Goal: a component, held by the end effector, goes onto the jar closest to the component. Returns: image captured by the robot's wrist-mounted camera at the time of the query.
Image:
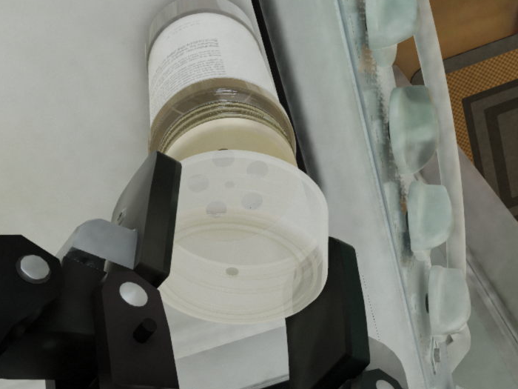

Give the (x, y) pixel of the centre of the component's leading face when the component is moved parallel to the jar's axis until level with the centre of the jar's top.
[228, 161]
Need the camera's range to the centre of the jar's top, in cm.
21.6 cm
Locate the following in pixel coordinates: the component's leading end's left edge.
[151, 215]
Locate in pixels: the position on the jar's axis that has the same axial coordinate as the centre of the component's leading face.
[240, 238]
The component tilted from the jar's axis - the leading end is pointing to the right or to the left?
Right
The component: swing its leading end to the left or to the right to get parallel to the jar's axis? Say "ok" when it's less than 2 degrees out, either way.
Left
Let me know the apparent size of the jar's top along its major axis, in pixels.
142 px
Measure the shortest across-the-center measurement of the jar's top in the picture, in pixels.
119 px
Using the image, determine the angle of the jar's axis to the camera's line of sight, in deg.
31.9 degrees
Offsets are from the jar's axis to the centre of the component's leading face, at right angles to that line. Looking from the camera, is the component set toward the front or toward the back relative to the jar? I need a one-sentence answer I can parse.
It is set toward the front.
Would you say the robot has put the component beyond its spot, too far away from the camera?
No
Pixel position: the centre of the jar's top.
[229, 185]
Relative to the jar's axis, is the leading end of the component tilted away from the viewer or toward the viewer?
Toward
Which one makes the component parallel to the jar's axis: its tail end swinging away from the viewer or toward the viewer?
Toward
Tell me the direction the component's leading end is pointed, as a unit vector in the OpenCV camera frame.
[0.05, -0.67, 0.74]
